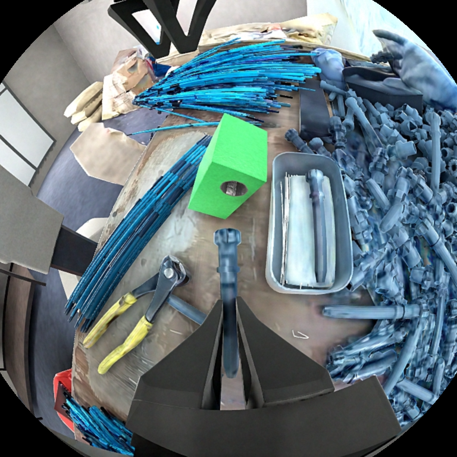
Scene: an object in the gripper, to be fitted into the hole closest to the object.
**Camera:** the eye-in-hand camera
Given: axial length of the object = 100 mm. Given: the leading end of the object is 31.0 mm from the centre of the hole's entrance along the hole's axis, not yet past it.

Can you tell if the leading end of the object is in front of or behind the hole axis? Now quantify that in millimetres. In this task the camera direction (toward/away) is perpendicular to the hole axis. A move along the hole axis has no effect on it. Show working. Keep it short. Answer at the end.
Leading end at [227, 231], hole at [233, 188]
Gap along the axis ≈ 31.0 mm
Pushed straight in, it lands at [232, 191]
Its miss has a component of 3.0 px away from the viewer
Scale that way ≈ 0.75 px/mm
Offset = 3.0 / 0.75 = 4.0 mm
=> Behind, 4.0 mm
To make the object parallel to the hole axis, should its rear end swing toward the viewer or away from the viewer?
Toward
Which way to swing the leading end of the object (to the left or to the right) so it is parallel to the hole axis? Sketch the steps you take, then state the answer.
Leading end at [227, 231]
50 mm back along its center line: [229, 307]
If it were straight, that would be at [216, 307]
The difference has a component of 13.4 px to the right
At about 1.62 px/mm, that's 13.4 / 1.62 = 8.3 mm
Its rear end leans asin(8.3 / 50) = 10° that way, so its leading end points to the left
=> Right
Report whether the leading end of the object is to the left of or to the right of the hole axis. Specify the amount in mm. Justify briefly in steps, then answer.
Leading end at [227, 231], hole at [233, 188]
Gap along the axis ≈ 31.0 mm
Pushed straight in, it lands at [232, 191]
Its miss has a component of 0.6 px to the left
Scale that way ≈ 1.38 px/mm
Offset = 0.6 / 1.38 = 0.4 mm
=> Left, 0.4 mm
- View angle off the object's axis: 75°
